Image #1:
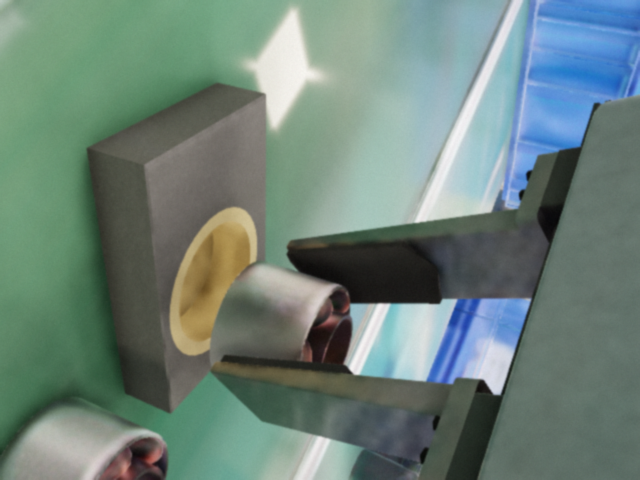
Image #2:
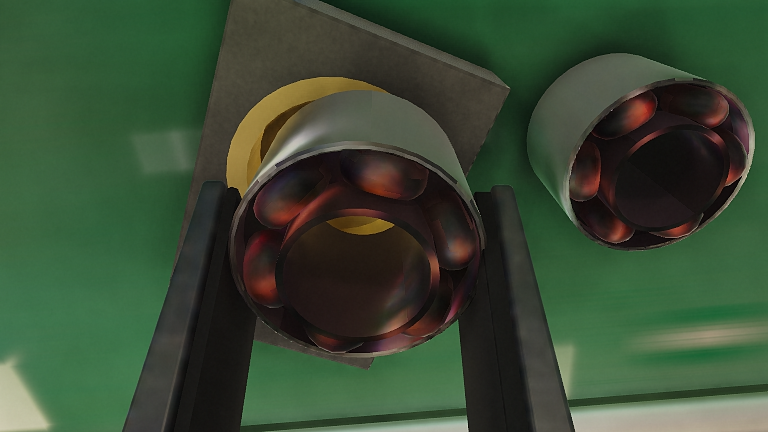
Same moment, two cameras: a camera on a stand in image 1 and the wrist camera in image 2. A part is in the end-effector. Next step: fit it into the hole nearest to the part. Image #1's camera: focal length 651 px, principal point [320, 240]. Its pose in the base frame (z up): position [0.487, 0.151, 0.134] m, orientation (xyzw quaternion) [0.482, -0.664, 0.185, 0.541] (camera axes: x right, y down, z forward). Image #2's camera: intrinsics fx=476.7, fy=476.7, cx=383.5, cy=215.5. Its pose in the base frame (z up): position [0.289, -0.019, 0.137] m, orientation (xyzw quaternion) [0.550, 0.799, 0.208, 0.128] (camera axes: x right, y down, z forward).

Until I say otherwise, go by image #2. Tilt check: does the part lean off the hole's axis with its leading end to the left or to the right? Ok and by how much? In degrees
0°

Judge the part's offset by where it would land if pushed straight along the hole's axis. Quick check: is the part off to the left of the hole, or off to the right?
It's off to the right.

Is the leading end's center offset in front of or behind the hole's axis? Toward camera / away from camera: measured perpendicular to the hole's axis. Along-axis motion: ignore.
In front

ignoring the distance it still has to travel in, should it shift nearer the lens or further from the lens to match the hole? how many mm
further from the lens, 7.3 mm
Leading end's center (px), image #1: [244, 319]
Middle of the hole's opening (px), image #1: [217, 281]
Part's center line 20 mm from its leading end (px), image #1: [292, 337]
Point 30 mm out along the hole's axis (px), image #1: [289, 307]
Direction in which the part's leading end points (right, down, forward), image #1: [-0.90, -0.26, 0.35]
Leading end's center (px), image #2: [362, 186]
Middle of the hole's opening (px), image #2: [334, 185]
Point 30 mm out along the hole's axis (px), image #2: [325, 244]
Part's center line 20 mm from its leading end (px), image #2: [360, 229]
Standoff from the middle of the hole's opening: 14.4 mm
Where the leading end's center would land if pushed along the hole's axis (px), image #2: [363, 163]
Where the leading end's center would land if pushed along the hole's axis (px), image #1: [210, 307]
